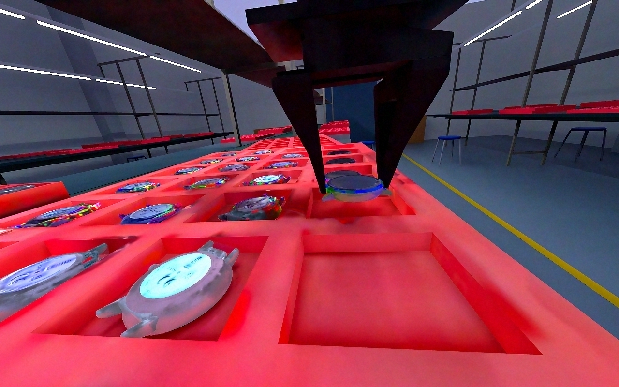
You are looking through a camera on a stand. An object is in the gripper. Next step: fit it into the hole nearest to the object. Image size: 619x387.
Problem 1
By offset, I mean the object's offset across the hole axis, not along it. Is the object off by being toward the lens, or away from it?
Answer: Away from the lens, 3.3 mm.

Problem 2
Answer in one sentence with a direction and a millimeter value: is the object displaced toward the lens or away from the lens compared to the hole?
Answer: It is displaced 3.3 mm away from the lens.

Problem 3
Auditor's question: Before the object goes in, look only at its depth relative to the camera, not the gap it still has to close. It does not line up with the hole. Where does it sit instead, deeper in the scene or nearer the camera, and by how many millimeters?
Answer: Deeper in the scene, 3.3 mm
